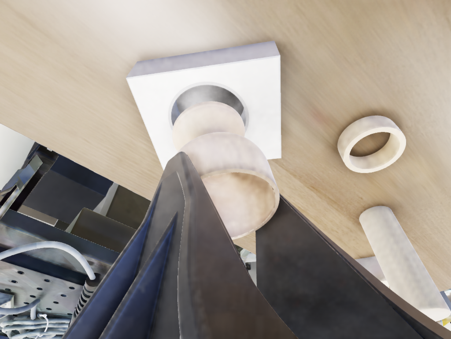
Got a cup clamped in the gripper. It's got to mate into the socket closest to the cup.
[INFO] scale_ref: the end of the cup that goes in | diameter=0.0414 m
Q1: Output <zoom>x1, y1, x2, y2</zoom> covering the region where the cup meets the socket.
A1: <zoom>90, 0, 290, 200</zoom>
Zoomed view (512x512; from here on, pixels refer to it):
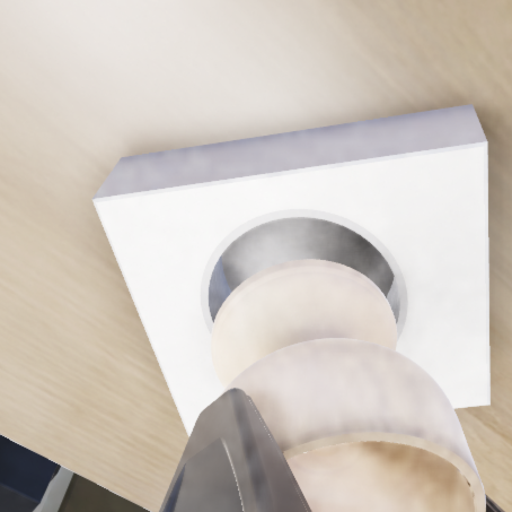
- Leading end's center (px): (304, 341)
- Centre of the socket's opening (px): (304, 307)
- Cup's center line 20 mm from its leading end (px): (316, 397)
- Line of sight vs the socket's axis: 32 deg
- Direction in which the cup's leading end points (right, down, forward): [-0.17, -0.66, 0.73]
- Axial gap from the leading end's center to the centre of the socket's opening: 10.2 mm
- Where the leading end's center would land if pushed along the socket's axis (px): (306, 317)
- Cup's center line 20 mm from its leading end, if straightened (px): (298, 398)
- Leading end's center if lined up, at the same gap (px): (301, 332)
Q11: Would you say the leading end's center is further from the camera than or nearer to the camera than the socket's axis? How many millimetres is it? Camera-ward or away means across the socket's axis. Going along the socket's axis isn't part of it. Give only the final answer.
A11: Further, 2.5 mm
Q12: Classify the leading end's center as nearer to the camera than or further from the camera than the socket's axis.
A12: Further
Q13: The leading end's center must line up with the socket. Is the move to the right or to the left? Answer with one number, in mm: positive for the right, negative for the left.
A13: -0.8
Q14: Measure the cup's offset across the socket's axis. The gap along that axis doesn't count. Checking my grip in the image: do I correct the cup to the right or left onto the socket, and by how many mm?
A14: Left, 0.8 mm
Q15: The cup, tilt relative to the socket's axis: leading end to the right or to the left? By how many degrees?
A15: Left, 11 deg
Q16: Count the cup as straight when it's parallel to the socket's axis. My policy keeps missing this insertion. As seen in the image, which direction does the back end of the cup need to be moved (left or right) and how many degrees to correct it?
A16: Left, 11 degrees
